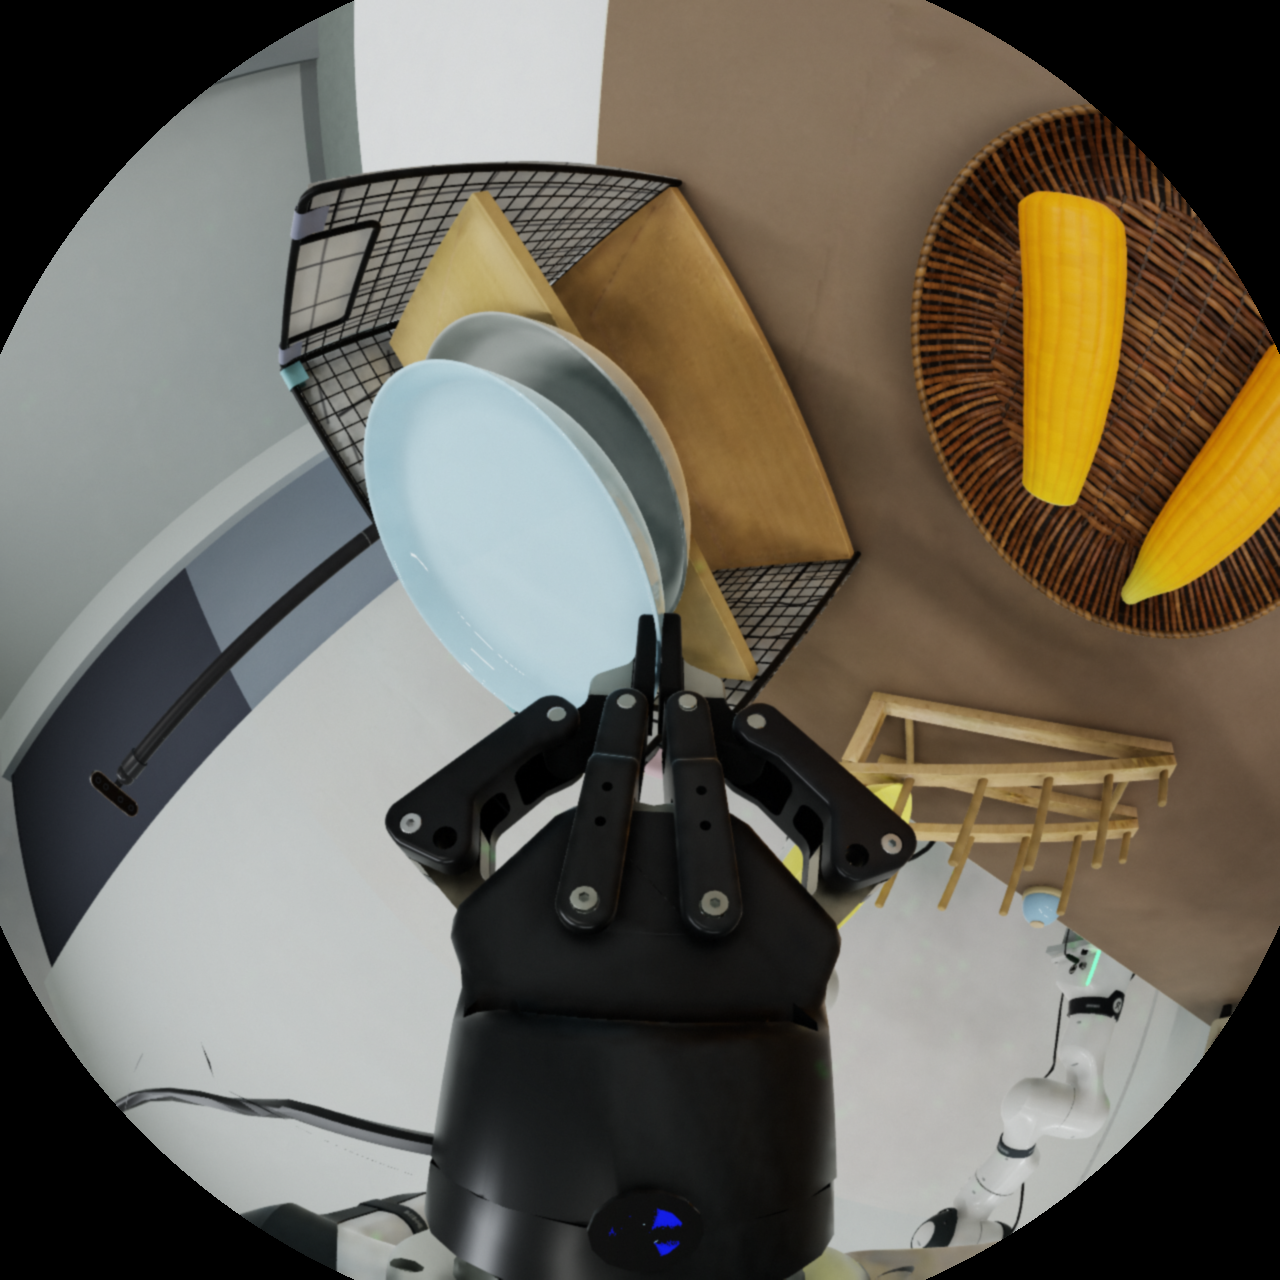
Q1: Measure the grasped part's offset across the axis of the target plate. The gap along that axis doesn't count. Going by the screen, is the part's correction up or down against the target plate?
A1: The correction is up on the screen.
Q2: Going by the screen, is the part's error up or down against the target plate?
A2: The error is down on the screen.
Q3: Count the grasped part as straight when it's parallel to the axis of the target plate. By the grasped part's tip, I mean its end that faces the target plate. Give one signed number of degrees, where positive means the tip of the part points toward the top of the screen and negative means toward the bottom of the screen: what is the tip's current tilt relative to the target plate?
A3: -4
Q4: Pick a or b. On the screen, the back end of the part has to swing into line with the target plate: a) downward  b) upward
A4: a
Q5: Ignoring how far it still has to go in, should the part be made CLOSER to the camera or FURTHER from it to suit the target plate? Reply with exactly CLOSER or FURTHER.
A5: FURTHER
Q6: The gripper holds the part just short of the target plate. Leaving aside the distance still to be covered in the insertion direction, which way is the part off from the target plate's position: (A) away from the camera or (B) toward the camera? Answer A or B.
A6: B
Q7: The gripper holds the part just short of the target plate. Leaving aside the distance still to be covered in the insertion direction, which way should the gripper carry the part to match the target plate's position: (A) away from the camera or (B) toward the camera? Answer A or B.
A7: A
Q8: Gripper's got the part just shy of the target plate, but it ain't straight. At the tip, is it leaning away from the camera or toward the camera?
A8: Away
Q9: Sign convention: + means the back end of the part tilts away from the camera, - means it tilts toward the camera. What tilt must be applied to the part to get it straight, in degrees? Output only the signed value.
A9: +7
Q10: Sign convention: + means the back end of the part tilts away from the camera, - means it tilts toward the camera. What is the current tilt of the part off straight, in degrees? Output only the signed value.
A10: -7
